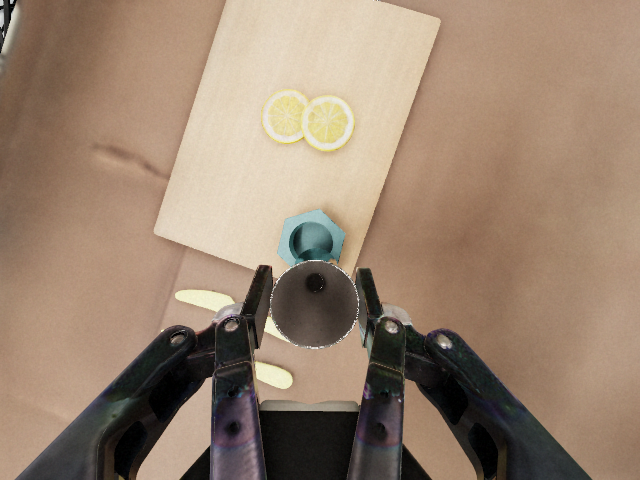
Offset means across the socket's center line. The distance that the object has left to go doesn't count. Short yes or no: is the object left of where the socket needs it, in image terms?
No

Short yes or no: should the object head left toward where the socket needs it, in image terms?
Yes

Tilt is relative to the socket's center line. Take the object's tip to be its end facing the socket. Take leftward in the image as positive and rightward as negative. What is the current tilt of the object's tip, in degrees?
4°

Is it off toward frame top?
No

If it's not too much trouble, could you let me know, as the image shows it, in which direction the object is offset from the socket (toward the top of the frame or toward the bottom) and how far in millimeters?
Toward the bottom of the frame, 26.5 mm
